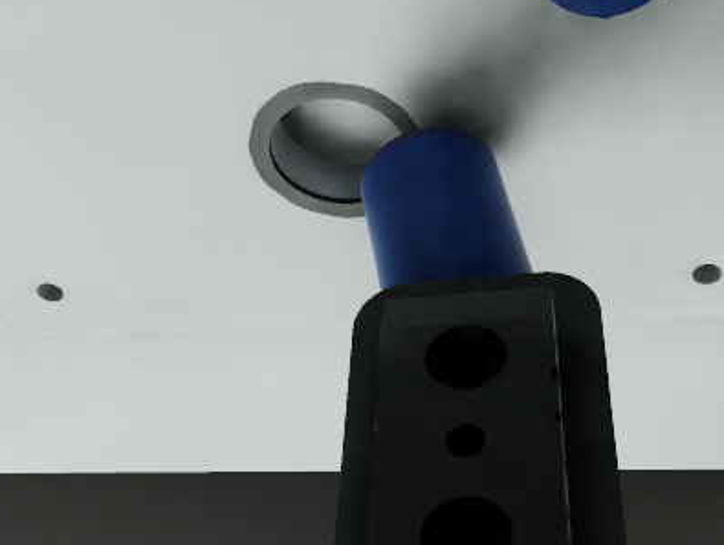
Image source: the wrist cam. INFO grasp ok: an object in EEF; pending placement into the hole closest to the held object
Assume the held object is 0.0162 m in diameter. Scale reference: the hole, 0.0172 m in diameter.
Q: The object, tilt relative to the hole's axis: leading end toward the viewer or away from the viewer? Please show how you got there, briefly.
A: Leading end at (428, 179)
10 mm back along its center line: (444, 237)
If it were straight, that would be at (423, 240)
The difference has a component of 4.2 px toward the viewer
At about 6.28 px/mm, that's 4.2 / 6.28 = 0.7 mm
Its rear end leans asin(0.7 / 10) = 4° that way, so its leading end points away from the viewer
Final answer: Away
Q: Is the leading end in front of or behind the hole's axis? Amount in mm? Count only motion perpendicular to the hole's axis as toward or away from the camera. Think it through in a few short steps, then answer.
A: Leading end at (428, 179), hole at (338, 153)
Gap along the axis ≈ 5.7 mm
Pushed straight in, it lands at (431, 146)
Its miss has a component of 18.6 px toward the viewer
Scale that way ≈ 6.14 px/mm
Offset = 18.6 / 6.14 = 3.0 mm
Final answer: 3.0 mm in front
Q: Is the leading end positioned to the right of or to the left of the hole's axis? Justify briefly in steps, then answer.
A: Leading end at (428, 179), hole at (338, 153)
Gap along the axis ≈ 5.7 mm
Pushed straight in, it lands at (431, 146)
Its miss has a component of 91.5 px to the right
Scale that way ≈ 8.24 px/mm
Offset = 91.5 / 8.24 = 11.1 mm
Final answer: Right
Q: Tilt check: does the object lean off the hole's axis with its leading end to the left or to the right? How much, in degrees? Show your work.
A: Leading end at (428, 179)
10 mm back along its center line: (444, 237)
If it were straight, that would be at (423, 240)
The difference has a component of 20.1 px to the right
At about 8.98 px/mm, that's 20.1 / 8.98 = 2.2 mm
Its rear end leans asin(2.2 / 10) = 13° that way, so its leading end points to the left
Final answer: 13 deg left
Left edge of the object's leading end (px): (360, 180)
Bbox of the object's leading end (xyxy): [360, 123, 496, 230]
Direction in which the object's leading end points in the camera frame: [-0.15, -0.66, 0.73]
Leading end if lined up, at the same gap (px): (333, 185)
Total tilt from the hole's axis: 13 deg
